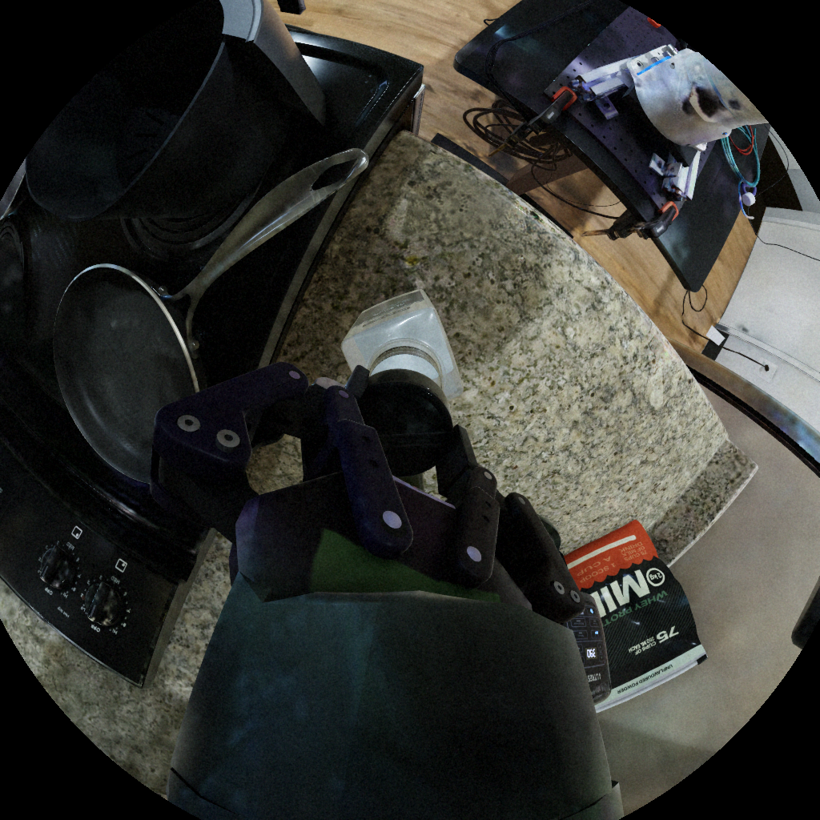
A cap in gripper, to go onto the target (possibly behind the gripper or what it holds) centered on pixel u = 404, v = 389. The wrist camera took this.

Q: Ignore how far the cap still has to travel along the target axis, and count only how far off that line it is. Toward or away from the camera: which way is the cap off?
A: Away from the camera

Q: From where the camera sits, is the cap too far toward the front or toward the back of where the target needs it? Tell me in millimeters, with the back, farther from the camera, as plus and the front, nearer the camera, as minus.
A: +2.7 mm

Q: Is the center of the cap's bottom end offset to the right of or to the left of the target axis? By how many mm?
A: 3.1 mm left

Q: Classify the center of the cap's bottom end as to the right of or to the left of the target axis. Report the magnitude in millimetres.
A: 3.1 mm left

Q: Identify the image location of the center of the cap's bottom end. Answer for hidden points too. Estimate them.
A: [399, 416]

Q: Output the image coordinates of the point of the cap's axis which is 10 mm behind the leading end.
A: [398, 425]

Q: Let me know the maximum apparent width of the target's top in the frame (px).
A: 78

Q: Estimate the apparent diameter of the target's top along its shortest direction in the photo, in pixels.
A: 71

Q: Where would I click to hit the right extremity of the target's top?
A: [444, 389]

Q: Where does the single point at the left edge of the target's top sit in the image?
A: [365, 390]

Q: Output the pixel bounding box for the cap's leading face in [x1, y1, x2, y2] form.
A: [349, 368, 450, 456]

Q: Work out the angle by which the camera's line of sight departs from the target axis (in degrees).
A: 24

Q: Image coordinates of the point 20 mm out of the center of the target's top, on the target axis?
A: [405, 404]

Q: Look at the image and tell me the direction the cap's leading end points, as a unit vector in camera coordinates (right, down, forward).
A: [0.02, -0.46, 0.89]

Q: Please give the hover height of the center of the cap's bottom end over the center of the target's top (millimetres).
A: 28.6

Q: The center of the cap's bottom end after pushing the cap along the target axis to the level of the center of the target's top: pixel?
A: [399, 393]

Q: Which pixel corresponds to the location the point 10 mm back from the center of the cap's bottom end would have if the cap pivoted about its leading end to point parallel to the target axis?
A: [399, 425]
